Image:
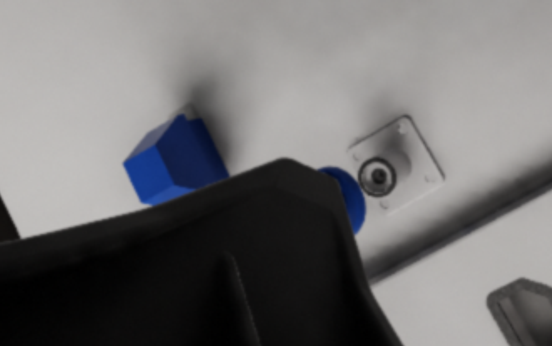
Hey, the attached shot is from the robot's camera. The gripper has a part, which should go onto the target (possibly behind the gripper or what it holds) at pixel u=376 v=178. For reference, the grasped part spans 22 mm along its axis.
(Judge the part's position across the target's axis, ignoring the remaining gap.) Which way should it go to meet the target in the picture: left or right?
Right
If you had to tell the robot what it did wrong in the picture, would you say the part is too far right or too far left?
I'd say it's too far left.
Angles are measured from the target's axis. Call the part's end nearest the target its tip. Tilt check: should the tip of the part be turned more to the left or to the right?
left
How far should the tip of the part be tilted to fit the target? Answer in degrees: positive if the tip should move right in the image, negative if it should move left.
-15.2°
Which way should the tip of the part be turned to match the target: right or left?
Left
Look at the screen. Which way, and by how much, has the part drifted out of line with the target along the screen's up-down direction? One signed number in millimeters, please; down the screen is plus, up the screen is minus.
+2.7 mm
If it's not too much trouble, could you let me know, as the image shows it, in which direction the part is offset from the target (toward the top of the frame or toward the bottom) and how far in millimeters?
Toward the bottom of the frame, 2.7 mm
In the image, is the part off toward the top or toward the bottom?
Bottom
